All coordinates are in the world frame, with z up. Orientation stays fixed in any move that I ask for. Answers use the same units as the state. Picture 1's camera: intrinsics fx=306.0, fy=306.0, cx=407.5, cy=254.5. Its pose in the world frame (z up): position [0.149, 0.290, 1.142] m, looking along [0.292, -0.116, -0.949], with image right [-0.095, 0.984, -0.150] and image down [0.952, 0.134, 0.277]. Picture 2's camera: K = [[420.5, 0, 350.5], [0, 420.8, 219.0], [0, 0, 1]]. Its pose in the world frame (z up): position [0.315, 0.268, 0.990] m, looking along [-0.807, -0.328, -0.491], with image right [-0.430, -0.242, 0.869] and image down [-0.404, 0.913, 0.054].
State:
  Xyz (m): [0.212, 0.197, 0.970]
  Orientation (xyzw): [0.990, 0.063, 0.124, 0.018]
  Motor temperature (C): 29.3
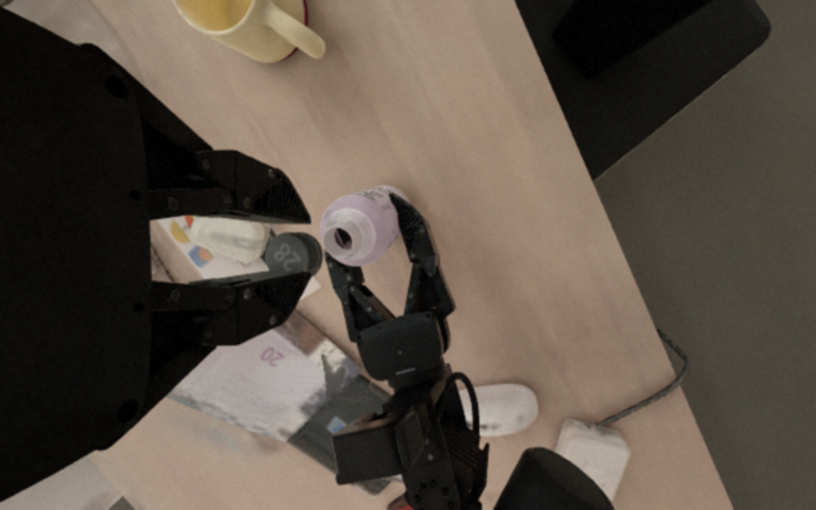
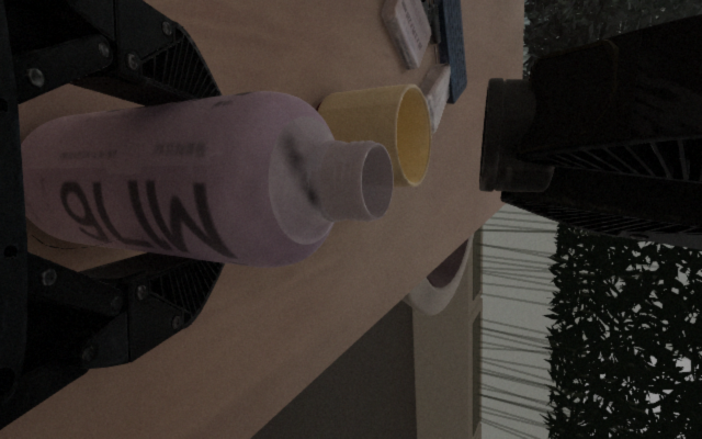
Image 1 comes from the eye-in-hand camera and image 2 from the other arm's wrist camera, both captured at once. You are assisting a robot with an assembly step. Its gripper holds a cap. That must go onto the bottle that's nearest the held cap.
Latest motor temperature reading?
29.3 C
